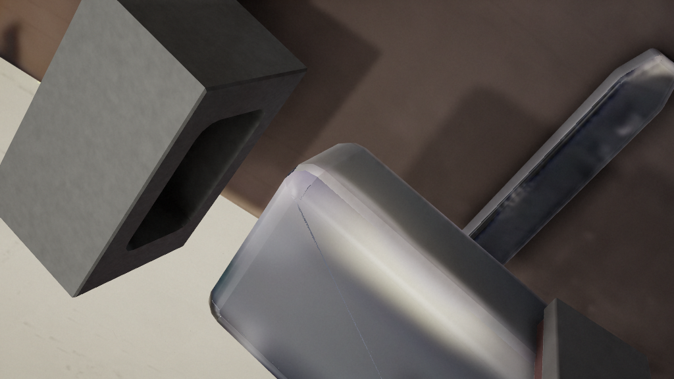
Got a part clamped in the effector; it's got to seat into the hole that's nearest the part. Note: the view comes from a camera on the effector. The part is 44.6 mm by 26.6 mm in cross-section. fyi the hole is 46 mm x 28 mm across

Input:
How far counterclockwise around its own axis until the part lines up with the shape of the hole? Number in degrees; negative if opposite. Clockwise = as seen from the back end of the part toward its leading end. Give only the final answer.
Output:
-3

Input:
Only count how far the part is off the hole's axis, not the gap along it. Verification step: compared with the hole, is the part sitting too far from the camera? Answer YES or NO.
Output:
NO

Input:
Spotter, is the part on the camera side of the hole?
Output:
Yes

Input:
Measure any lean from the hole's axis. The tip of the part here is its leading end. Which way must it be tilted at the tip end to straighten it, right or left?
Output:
right

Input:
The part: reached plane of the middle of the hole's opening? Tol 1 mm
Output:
no

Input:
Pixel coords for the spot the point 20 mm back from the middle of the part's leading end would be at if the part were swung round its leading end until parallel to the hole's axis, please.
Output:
(338, 286)

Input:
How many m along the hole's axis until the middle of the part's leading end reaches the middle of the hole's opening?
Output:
0.0270 m

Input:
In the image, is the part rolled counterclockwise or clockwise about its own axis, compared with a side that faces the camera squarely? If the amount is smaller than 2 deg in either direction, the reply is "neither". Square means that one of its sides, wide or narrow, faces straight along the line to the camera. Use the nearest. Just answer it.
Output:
counterclockwise

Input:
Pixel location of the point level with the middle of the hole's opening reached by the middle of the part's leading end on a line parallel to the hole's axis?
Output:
(186, 132)

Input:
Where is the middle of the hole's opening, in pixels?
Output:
(196, 180)

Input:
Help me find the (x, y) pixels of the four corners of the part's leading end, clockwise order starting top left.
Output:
(289, 163), (344, 135), (258, 261), (199, 302)

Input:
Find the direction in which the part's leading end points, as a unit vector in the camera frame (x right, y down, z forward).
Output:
[-0.74, -0.65, 0.17]

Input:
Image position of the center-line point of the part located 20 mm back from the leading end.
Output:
(342, 282)

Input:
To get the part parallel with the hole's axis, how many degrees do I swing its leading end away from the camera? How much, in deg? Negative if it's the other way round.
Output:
0

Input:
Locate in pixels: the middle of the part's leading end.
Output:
(271, 218)
